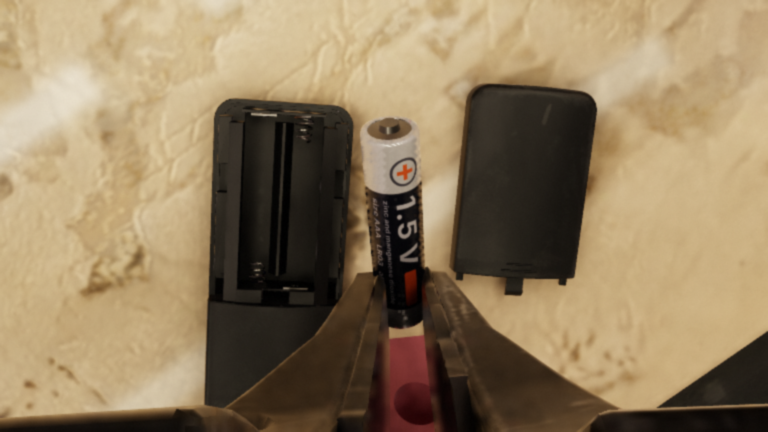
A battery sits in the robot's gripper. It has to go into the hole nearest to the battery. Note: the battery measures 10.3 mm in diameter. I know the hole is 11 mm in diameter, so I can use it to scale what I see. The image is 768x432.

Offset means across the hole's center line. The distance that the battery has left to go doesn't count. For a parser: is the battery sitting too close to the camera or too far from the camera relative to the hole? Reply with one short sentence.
It is too far from the camera.
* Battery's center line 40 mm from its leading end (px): (390, 143)
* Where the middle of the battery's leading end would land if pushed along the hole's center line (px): (385, 379)
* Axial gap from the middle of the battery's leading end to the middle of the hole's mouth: 0.0241 m
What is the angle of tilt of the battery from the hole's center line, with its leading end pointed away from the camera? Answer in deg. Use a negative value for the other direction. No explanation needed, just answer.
-4.2
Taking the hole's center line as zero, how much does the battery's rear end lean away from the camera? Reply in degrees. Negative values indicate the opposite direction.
4.2
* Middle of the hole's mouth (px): (417, 403)
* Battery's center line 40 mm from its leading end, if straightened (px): (438, 161)
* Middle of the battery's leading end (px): (401, 312)
